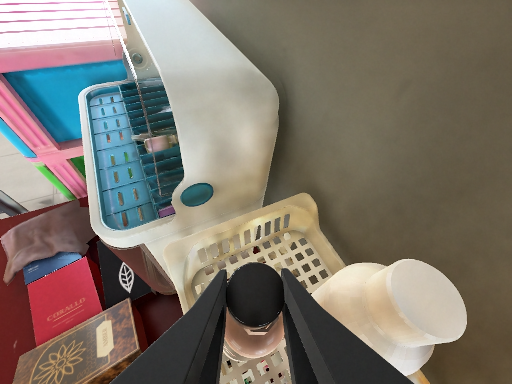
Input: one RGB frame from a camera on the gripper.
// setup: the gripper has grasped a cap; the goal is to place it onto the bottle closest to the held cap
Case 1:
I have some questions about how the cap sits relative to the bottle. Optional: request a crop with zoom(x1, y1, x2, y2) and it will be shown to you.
zoom(200, 260, 300, 360)
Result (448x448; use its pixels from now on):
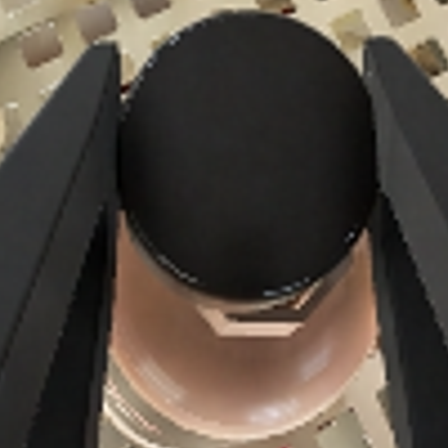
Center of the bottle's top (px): [266, 221]
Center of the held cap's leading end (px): [237, 174]
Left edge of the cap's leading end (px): [119, 173]
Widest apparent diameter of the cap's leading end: 259 px
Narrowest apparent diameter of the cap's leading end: 235 px
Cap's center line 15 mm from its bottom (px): [239, 154]
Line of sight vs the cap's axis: 7.0°
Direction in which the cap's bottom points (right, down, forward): [-0.02, 0.54, 0.84]
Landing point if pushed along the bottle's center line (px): [231, 190]
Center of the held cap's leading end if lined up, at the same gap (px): [274, 207]
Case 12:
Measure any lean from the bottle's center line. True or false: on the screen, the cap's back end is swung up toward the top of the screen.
False
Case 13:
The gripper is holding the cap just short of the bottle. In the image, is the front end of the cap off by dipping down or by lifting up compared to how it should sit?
up
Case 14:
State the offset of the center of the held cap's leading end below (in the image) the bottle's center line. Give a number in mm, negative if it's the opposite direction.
-3.2
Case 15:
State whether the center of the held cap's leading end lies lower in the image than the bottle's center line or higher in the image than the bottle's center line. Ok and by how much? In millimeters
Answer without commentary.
Higher, 3.2 mm
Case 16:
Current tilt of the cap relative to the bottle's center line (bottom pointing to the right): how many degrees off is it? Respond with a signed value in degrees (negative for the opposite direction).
3.8
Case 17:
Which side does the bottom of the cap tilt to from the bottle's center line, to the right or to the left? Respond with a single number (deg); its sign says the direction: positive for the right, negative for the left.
3.8
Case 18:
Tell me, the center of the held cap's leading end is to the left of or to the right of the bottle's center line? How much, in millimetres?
Left, 4.2 mm
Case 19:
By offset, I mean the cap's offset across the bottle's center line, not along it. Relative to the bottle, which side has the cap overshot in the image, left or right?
Left
